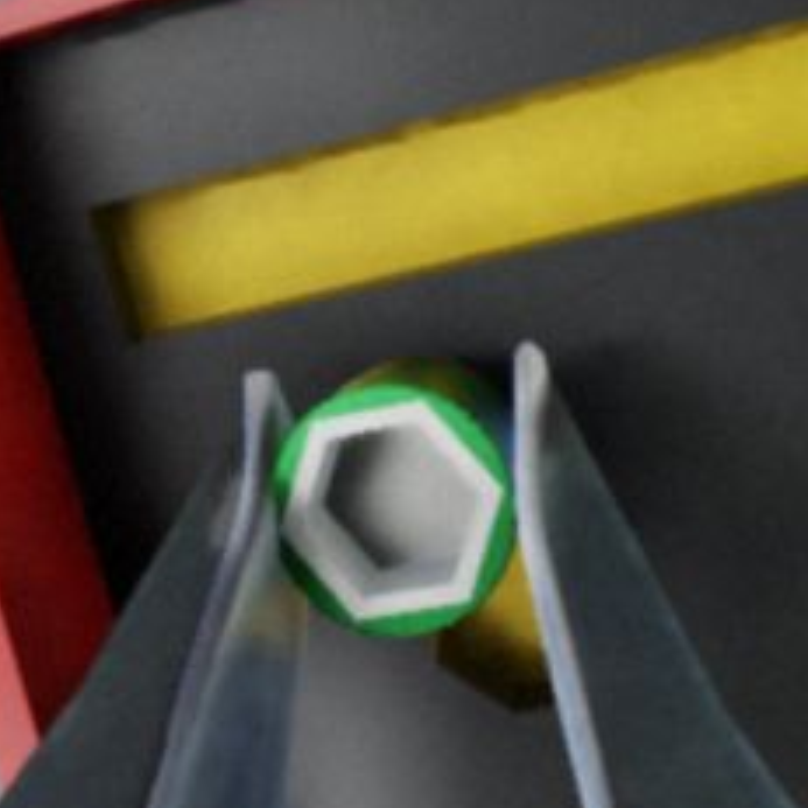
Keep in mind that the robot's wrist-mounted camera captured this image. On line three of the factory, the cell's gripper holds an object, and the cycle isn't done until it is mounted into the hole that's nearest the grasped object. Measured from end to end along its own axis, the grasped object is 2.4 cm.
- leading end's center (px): [423, 460]
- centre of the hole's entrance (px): [529, 602]
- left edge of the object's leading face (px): [323, 443]
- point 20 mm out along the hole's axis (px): [528, 699]
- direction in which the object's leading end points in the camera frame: [0.22, 0.04, 0.98]
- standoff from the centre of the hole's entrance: 4 mm
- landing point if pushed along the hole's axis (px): [426, 449]
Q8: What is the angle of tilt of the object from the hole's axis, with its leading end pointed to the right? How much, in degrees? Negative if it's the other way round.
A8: 3
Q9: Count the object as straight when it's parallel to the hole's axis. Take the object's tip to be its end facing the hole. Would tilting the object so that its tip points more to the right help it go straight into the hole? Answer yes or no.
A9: no
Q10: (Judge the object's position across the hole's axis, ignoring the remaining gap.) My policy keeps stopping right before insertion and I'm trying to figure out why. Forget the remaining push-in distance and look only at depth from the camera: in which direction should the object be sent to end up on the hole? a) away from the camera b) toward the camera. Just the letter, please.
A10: a
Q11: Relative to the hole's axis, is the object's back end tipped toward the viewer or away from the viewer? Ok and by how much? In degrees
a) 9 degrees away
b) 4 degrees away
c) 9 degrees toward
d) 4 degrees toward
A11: c
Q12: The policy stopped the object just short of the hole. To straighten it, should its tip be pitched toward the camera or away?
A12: Its tip should be pitched toward the camera.
